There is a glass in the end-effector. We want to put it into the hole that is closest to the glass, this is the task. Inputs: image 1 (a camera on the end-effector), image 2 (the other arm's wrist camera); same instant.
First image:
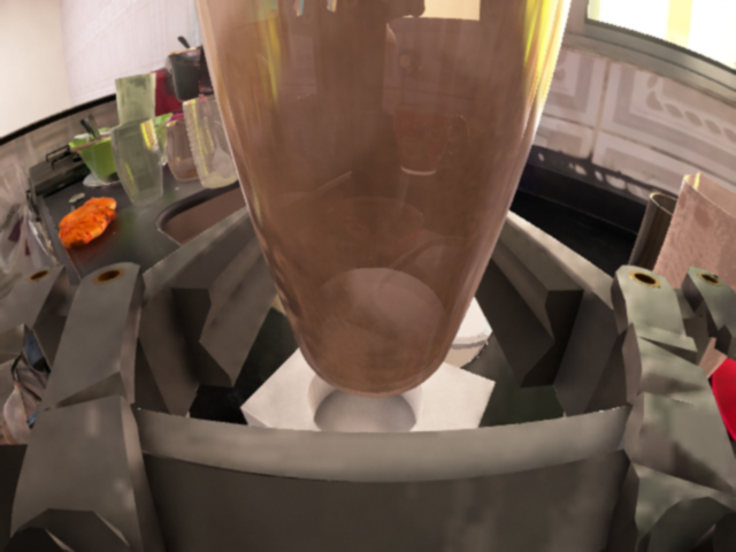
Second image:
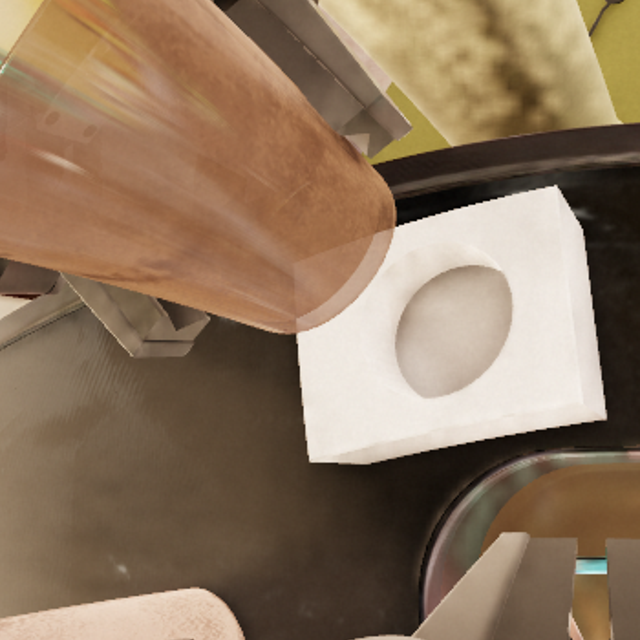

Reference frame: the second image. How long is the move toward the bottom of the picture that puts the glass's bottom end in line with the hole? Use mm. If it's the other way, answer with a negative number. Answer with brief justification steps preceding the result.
Leading end at [318, 249], hole at [433, 318]
Gap along the axis ≈ 58.0 mm
Pushed straight in, it lands at [408, 297]
Its miss has a component of 24.3 px toward the top of the picture
Scale that way ≈ 2.72 px/mm
Offset = 24.3 / 2.72 = 8.9 mm
=> +8.9
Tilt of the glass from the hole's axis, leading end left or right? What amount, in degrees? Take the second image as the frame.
right, 5°
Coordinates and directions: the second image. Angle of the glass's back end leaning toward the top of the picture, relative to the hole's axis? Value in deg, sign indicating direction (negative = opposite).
+8
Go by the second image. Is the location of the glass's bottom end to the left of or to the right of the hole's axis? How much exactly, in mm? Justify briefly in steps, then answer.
Leading end at [318, 249], hole at [433, 318]
Gap along the axis ≈ 58.0 mm
Pushed straight in, it lands at [408, 297]
Its miss has a component of 26.0 px left
Scale that way ≈ 2.69 px/mm
Offset = 26.0 / 2.69 = 9.7 mm
=> left, 9.7 mm
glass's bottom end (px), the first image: [374, 331]
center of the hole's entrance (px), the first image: [365, 395]
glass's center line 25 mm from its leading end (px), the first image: [375, 280]
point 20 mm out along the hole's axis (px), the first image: [366, 370]
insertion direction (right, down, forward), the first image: [-0.02, 0.80, 0.59]
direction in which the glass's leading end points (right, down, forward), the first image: [0.00, 0.70, 0.72]
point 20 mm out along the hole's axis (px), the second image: [407, 304]
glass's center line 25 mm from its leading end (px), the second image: [260, 213]
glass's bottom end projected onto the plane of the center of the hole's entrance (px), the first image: [370, 418]
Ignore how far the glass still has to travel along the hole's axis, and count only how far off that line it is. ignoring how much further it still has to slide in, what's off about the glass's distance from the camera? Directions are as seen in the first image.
it's too close
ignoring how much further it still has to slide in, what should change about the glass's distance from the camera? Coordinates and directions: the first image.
make it farther
